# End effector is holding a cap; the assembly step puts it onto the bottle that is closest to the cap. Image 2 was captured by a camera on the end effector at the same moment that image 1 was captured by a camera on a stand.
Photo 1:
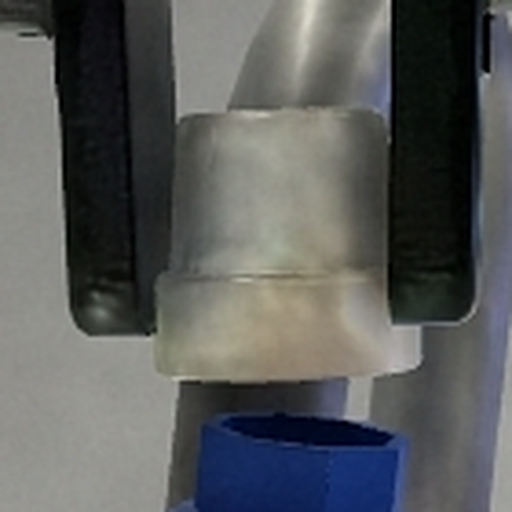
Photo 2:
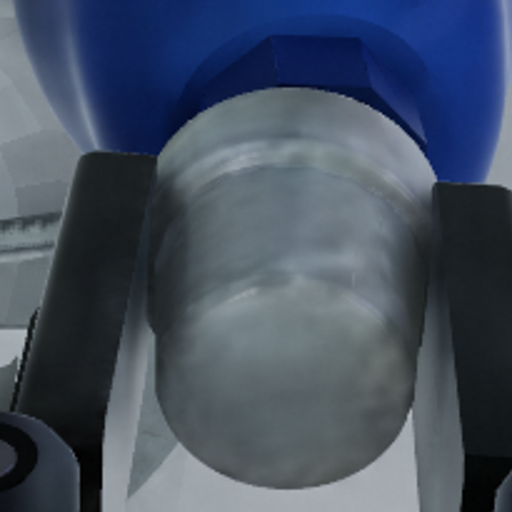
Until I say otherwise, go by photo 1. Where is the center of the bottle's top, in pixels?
[306, 429]
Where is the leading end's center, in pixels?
[287, 370]
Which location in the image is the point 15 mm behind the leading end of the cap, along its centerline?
[284, 206]
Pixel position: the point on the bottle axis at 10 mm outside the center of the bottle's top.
[316, 322]
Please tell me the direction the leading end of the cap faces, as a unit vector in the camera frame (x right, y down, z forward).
[0.03, 0.98, 0.21]
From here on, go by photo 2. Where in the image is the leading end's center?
[292, 216]
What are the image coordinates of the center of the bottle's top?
[313, 179]
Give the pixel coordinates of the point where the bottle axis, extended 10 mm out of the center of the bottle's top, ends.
[326, 247]
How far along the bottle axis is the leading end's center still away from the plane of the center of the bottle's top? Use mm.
5.3 mm
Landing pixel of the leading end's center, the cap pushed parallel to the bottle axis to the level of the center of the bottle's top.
[286, 180]
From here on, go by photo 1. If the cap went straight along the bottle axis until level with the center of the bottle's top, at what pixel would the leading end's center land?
[281, 426]
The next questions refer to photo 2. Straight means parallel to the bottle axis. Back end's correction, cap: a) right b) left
a
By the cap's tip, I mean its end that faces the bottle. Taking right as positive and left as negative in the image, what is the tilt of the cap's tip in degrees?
6°
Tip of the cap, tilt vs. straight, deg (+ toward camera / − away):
-2°
